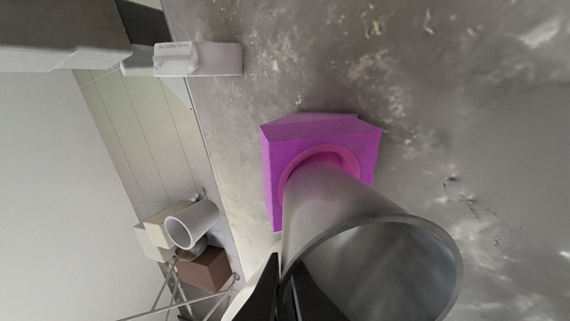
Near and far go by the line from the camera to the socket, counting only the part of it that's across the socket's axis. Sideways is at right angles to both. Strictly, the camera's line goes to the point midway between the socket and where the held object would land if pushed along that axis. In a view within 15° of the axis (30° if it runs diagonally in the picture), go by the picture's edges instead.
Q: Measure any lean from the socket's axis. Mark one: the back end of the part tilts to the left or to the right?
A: left

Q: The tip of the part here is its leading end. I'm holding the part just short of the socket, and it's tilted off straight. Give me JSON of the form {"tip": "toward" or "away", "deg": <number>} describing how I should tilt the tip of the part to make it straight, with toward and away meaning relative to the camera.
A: {"tip": "toward", "deg": 12}

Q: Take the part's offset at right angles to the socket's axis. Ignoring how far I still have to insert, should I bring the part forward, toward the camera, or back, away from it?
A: I should bring it back.

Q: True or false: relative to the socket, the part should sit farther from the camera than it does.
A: True

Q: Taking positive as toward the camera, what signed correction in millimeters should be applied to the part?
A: -4.4 mm

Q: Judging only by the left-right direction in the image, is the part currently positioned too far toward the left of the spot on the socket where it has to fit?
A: Yes

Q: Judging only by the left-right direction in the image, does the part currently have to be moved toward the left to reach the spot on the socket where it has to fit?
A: No
